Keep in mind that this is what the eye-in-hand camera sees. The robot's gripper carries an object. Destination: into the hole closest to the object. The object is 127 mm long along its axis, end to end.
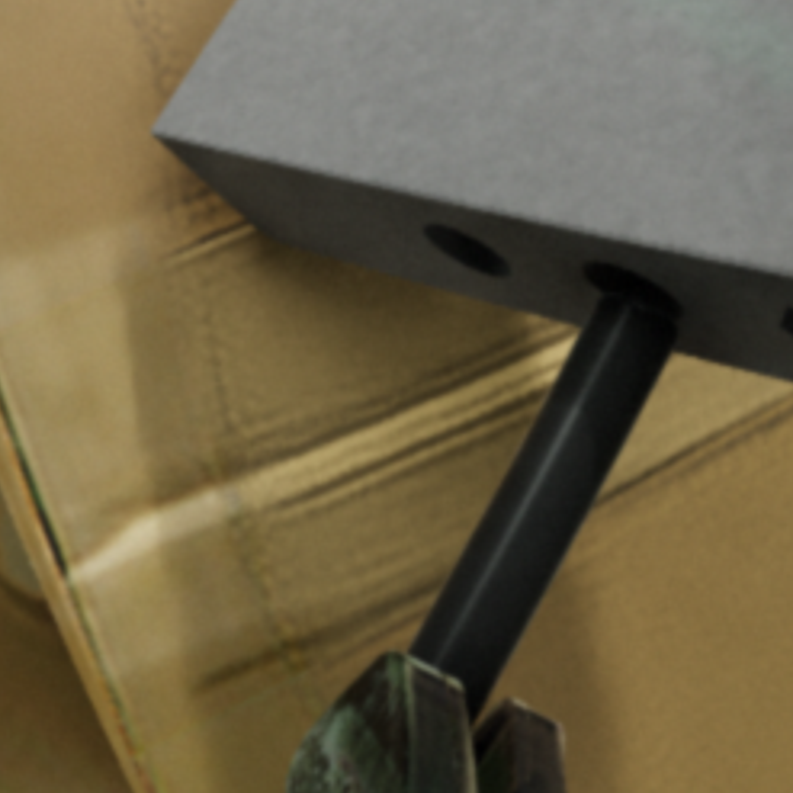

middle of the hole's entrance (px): (632, 291)
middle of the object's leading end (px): (643, 308)
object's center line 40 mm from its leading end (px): (482, 613)
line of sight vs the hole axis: 72°
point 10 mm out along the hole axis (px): (595, 366)
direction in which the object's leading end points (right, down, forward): [0.47, -0.81, 0.34]
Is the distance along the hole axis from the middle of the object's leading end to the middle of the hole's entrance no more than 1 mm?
yes
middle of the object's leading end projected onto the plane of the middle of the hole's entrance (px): (646, 303)
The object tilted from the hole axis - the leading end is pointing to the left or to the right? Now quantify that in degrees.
right, 1°
